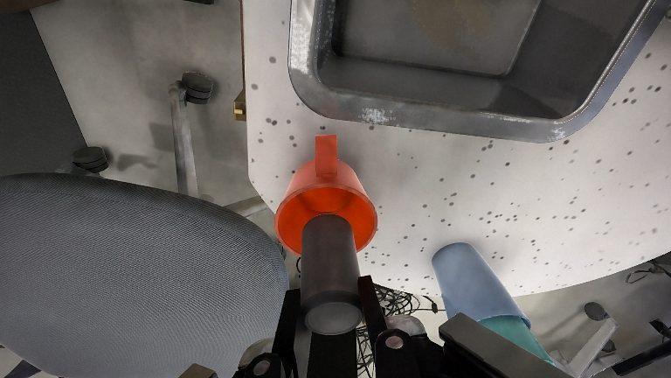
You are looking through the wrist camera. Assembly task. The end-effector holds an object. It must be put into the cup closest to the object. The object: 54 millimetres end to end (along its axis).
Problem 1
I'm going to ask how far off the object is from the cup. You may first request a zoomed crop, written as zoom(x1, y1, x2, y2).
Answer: zoom(220, 130, 420, 330)
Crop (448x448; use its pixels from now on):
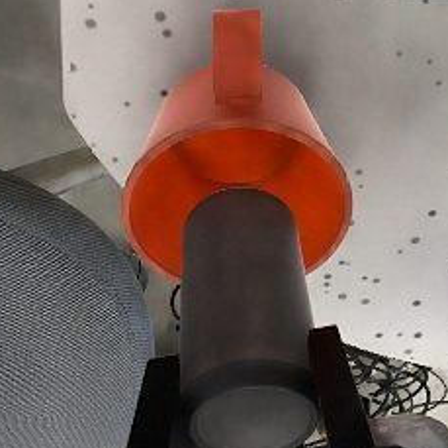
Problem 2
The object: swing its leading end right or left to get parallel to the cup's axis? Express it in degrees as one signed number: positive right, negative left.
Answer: 1
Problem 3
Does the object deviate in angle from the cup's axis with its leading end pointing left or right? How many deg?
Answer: Left, 1 deg
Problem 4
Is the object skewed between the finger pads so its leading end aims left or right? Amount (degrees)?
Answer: Right, 1 deg
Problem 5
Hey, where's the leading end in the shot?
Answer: (239, 222)
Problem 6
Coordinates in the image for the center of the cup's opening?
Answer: (237, 217)
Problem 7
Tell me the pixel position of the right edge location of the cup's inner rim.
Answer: (344, 212)
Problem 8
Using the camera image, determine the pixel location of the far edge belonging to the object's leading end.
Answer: (240, 258)
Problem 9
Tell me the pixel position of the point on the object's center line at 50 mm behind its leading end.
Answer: (252, 405)
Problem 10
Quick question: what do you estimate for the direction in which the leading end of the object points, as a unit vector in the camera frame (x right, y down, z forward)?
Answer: [-0.07, -0.56, 0.83]
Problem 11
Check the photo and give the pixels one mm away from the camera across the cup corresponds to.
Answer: 3.0
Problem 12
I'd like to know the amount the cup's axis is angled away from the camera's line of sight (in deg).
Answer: 42 deg
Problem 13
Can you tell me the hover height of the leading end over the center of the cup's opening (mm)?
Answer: 1.8 mm
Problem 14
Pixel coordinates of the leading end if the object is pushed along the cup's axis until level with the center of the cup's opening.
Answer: (239, 217)
